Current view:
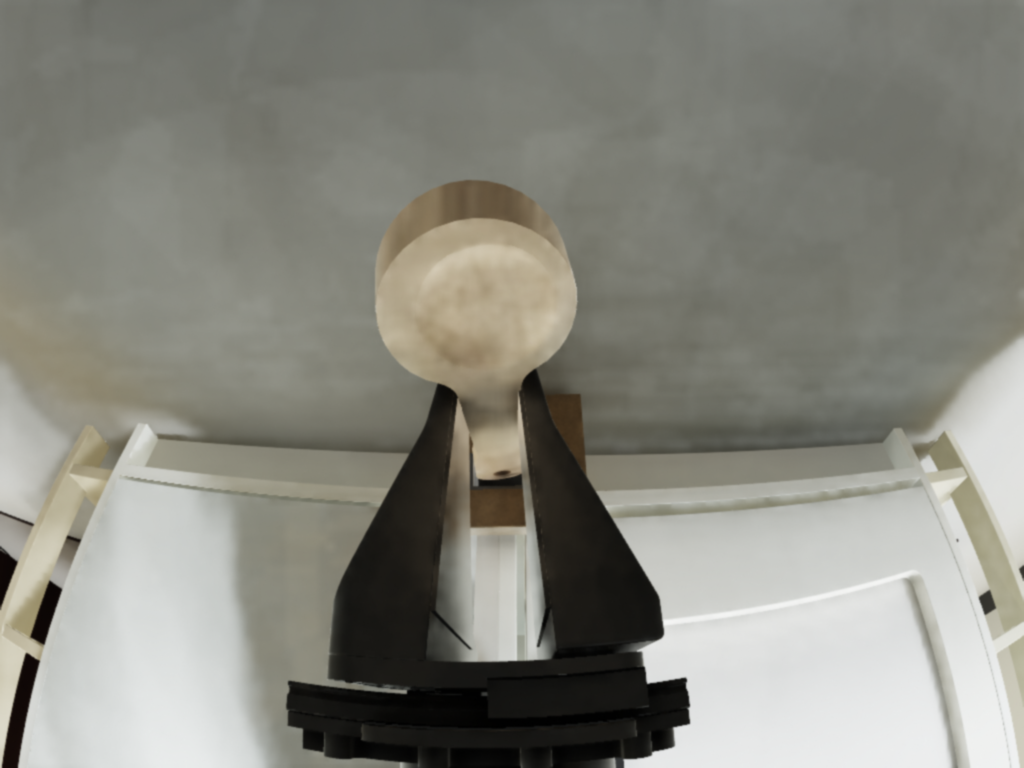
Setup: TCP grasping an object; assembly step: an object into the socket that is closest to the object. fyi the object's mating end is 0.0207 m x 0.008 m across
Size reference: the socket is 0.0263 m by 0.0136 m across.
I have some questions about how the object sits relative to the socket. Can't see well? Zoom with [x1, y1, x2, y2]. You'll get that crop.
[450, 380, 560, 490]
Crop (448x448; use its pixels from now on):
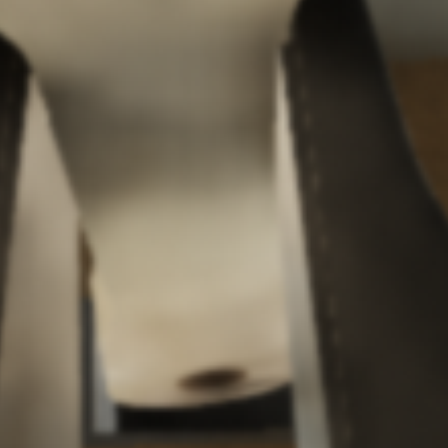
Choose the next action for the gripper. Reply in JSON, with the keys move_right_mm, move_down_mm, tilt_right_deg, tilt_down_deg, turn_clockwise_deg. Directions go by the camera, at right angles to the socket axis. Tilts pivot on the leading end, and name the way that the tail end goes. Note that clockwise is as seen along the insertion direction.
{"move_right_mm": 0.6, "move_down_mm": -0.8, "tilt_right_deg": 1, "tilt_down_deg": 0, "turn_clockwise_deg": 8}
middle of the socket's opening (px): [217, 368]
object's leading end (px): [210, 365]
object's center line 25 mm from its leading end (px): [199, 301]
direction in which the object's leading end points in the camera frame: [0.02, 0.41, 0.91]
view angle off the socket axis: 13.1°
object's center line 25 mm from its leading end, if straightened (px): [202, 303]
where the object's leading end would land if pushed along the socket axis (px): [211, 375]
